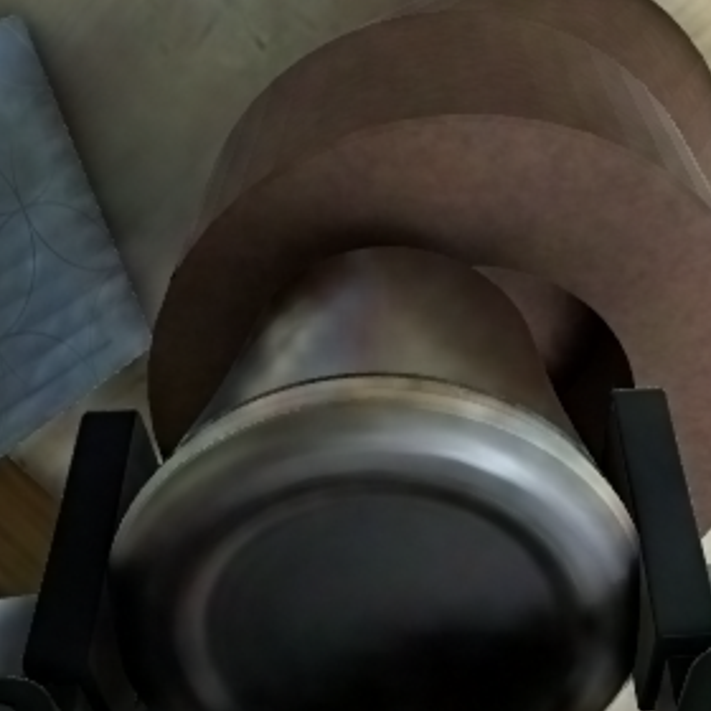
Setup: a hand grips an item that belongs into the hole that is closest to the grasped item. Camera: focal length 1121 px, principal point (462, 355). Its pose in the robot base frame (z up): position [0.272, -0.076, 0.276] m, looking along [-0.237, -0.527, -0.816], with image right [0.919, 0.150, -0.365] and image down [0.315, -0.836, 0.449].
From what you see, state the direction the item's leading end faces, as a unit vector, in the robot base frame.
[-0.39, -0.05, -0.92]
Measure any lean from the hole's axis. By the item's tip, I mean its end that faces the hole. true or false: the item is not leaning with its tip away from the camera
false
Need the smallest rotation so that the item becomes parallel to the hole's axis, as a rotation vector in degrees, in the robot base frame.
[3, 1, -1]
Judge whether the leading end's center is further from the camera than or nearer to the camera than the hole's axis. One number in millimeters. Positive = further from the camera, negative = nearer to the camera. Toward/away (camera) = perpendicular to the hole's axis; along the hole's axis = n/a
-16.8
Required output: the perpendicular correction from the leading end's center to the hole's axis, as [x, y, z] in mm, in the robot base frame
[13.9, -14.6, -6.1]
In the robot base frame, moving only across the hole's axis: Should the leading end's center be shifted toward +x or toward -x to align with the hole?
+x
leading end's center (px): (391, 377)
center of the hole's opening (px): (465, 415)
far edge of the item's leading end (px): (397, 495)
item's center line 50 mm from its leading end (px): (383, 579)
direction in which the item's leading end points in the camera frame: [-0.03, -0.50, 0.87]
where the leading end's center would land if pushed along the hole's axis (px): (392, 338)
